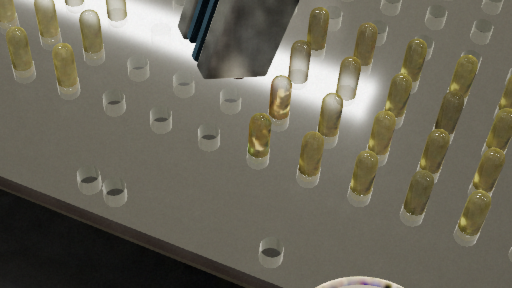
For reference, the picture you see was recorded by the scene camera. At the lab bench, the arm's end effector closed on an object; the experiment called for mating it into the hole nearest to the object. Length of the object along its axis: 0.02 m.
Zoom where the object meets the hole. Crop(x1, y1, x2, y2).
crop(180, 50, 280, 150)
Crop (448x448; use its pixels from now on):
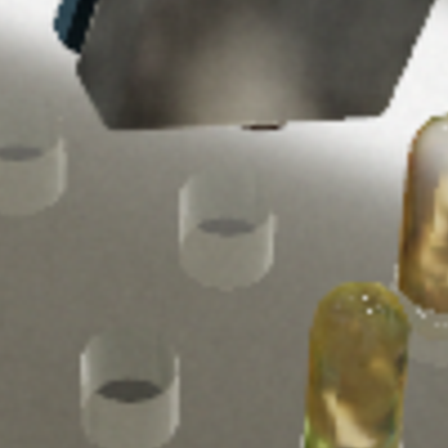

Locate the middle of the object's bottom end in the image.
[253, 118]

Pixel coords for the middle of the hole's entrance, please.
[227, 200]

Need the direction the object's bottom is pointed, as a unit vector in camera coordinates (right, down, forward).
[-0.18, 0.65, 0.74]

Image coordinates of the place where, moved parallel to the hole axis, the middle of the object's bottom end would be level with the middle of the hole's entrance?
[250, 199]

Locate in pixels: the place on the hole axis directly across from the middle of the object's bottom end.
[230, 119]
